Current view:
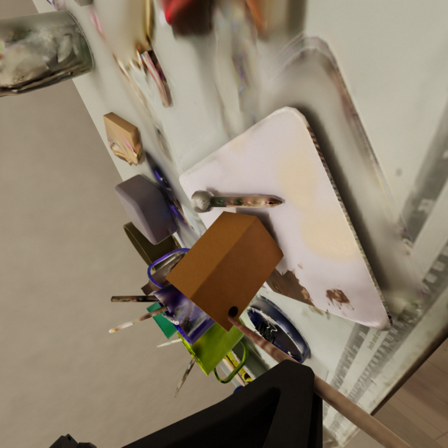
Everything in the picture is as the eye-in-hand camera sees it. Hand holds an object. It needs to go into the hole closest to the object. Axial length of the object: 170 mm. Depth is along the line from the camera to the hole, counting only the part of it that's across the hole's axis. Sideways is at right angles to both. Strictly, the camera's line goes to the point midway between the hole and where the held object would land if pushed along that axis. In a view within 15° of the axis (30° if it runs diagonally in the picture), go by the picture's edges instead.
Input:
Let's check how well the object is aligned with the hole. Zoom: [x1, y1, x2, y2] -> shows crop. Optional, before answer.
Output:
[150, 250, 250, 350]
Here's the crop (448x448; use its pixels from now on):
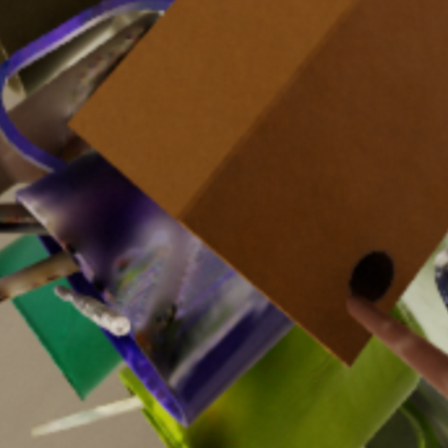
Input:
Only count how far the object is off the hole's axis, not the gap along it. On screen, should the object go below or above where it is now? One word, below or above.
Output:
above
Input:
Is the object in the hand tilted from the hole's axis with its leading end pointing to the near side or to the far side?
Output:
Far side
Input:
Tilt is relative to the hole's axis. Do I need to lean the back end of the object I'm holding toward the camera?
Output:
No.
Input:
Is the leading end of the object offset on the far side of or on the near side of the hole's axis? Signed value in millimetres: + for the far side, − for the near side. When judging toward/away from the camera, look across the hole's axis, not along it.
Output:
-2
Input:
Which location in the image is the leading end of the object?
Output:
(350, 301)
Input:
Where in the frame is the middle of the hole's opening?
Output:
(372, 277)
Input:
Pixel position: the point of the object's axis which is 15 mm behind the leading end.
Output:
(395, 335)
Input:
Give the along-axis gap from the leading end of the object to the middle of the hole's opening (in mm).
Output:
2
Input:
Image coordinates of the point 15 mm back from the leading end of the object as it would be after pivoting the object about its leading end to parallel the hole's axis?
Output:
(408, 346)
